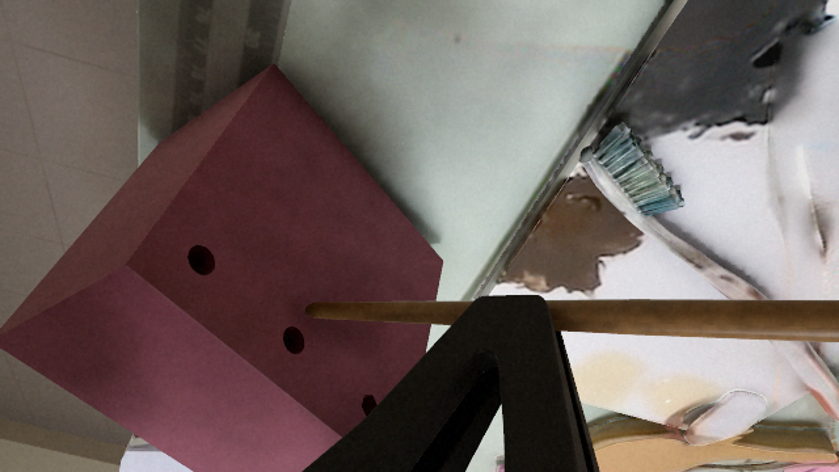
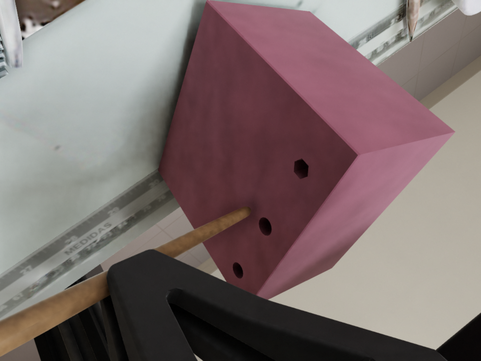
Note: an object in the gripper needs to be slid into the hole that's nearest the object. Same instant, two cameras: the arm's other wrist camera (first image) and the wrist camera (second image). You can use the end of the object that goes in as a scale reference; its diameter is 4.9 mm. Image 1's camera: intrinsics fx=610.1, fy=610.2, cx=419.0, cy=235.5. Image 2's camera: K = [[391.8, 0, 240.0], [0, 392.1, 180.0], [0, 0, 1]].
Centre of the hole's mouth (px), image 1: [294, 340]
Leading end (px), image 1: [309, 310]
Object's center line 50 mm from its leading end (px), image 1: [486, 313]
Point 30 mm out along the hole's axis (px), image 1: [390, 305]
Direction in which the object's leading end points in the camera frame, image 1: [-0.83, 0.05, 0.56]
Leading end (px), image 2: [248, 210]
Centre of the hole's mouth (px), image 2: [265, 226]
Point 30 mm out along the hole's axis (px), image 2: [195, 250]
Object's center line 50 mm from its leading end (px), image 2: [147, 261]
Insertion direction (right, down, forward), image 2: [0.78, -0.18, 0.60]
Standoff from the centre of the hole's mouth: 1.7 mm
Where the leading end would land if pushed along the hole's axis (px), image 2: [251, 209]
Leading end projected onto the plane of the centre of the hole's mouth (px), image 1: [304, 311]
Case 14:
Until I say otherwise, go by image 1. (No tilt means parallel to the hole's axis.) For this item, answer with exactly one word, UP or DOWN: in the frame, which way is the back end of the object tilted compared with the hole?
DOWN
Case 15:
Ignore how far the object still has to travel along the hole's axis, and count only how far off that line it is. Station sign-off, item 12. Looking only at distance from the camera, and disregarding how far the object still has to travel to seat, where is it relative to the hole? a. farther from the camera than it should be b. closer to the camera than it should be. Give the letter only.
a
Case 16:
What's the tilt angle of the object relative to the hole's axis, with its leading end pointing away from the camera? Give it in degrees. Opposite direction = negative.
+5
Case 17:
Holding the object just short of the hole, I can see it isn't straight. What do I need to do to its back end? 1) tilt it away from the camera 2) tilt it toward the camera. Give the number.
1
